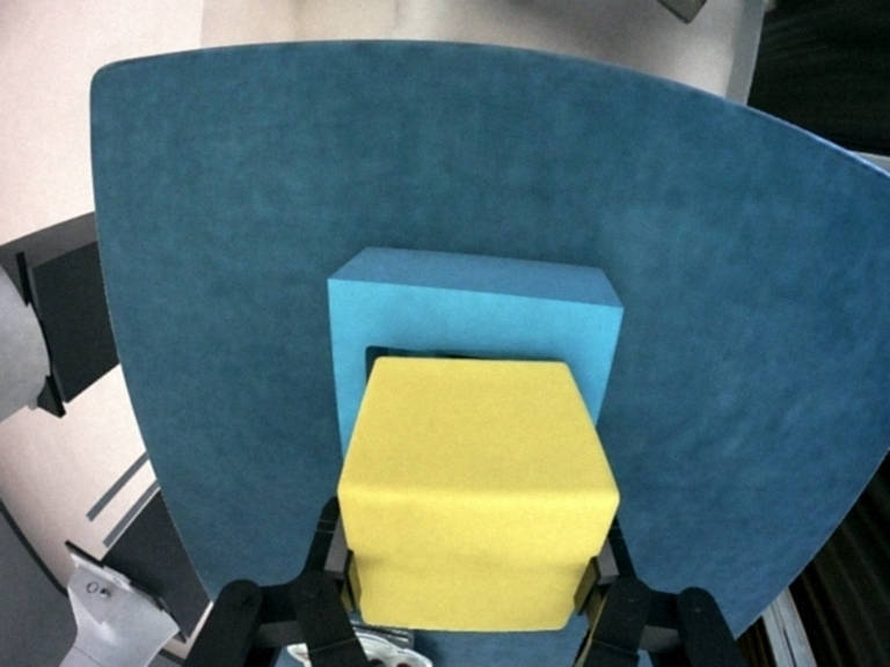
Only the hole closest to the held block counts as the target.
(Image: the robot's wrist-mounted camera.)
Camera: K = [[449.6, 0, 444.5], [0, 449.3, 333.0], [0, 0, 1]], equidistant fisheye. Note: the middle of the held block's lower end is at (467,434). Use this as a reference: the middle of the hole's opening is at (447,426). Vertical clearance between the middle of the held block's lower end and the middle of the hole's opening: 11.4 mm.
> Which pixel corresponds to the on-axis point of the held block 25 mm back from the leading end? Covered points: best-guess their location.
(467,477)
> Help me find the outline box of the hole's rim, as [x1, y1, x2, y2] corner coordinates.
[363, 344, 544, 494]
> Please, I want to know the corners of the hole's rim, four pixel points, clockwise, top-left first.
(363,344), (544,364), (519,494), (371,474)
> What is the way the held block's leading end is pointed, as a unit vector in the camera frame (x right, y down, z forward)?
[0.03, -0.43, 0.90]
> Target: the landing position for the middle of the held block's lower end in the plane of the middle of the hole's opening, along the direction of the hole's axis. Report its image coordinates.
(470,417)
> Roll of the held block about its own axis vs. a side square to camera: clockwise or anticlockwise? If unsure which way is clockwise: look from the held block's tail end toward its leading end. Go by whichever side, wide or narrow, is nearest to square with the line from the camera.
Clockwise
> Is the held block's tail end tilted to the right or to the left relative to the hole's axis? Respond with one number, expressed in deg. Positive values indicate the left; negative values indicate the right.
-7
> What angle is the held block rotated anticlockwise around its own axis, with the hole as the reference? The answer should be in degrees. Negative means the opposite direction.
+1
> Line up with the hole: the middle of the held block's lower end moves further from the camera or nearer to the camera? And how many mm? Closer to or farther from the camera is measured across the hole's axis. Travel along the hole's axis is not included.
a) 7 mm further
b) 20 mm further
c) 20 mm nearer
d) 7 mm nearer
a
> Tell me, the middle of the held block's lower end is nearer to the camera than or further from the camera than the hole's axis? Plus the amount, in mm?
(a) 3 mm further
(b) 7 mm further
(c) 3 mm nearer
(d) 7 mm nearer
d
